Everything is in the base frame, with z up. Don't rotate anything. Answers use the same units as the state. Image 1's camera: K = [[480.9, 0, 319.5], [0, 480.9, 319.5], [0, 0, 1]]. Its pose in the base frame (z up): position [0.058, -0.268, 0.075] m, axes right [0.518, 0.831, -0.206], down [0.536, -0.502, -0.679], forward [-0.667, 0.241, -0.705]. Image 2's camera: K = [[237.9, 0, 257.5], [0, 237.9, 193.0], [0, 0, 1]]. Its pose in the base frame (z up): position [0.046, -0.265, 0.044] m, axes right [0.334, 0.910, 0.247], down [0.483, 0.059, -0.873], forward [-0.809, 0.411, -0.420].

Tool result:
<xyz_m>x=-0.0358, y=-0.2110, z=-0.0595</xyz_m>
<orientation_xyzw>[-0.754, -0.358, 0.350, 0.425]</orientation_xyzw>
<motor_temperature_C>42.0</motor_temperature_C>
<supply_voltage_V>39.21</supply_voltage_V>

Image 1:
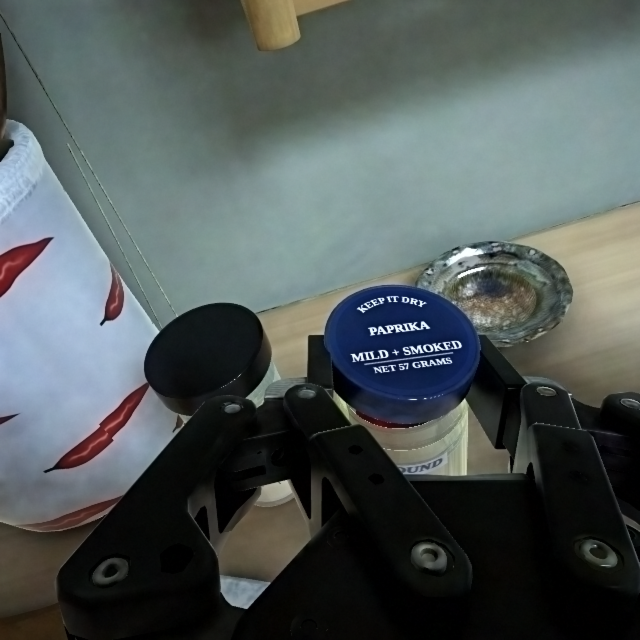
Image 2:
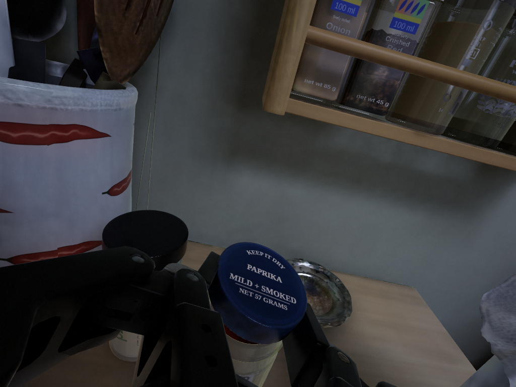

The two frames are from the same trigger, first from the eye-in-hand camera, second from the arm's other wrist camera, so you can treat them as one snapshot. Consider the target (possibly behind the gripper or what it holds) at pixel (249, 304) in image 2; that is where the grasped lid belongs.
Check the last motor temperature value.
42.0 C
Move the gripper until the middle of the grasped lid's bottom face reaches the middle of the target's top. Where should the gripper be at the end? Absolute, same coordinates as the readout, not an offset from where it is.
x=-0.0351, y=-0.2116, z=-0.0672
